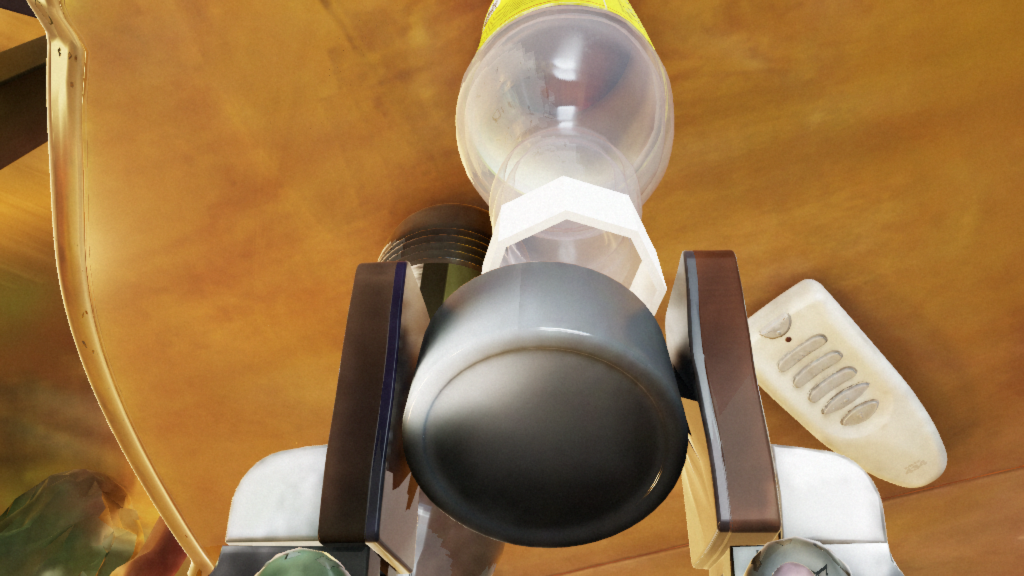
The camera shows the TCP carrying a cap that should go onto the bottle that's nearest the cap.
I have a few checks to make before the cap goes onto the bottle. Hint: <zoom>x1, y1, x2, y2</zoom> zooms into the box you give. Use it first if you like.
<zoom>300, 170, 670, 540</zoom>
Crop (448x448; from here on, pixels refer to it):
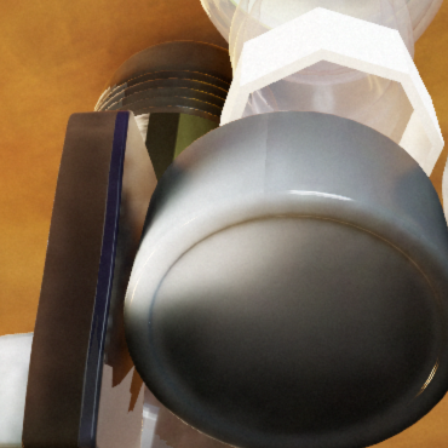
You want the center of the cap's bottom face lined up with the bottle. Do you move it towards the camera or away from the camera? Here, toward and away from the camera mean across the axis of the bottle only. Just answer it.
Towards
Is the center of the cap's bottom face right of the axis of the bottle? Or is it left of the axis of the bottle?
Left
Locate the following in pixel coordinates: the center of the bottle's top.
(328, 152)
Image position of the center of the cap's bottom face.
(294, 238)
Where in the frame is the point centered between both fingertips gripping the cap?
(294, 140)
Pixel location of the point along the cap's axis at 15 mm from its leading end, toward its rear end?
(295, 324)
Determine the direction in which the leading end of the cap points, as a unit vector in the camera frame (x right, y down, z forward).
[0.03, -0.50, 0.87]
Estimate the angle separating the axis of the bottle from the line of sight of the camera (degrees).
31 degrees
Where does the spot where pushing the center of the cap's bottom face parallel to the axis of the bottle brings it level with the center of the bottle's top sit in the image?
(293, 165)
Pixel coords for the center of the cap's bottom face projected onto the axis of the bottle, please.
(333, 225)
